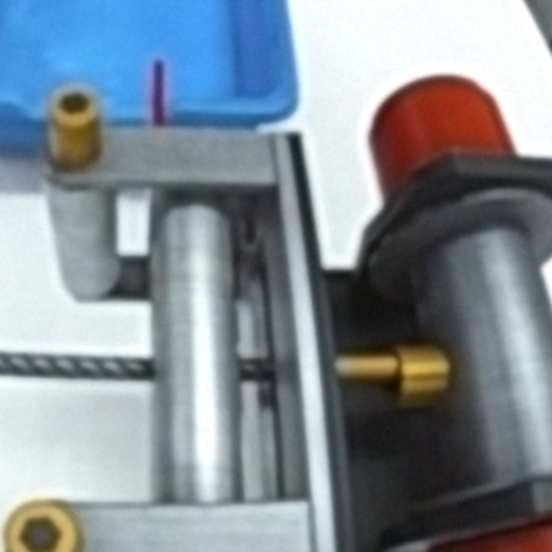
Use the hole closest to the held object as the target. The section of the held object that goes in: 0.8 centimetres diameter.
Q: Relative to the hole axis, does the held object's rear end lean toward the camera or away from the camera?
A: toward

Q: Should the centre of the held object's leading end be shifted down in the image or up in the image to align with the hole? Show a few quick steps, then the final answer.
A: Leading end at (393, 367), hole at (391, 377)
Gap along the axis ≈ 1.0 mm
Pushed straight in, it lands at (396, 366)
Its miss has a component of 10.5 px up in the image
Scale that way ≈ 2.96 px/mm
Offset = 10.5 / 2.96 = 3.5 mm
So: down

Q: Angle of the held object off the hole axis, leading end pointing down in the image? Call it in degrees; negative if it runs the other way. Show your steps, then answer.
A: Leading end at (393, 367)
50 mm back along its center line: (248, 370)
If it were straight, that would be at (246, 370)
The difference has a component of 0.4 px up in the image
At about 3.15 px/mm, that's 0.4 / 3.15 = 0.1 mm
Its rear end leans asin(0.1 / 50) = 0° that way
So: 0
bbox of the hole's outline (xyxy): [386, 364, 397, 391]
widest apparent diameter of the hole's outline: 27 px
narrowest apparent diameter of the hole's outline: 10 px
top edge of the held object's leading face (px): (393, 355)
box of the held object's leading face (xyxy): [388, 355, 399, 379]
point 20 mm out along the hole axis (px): (336, 379)
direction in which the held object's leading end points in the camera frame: [1.00, 0.04, 0.09]
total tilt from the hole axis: 3 degrees
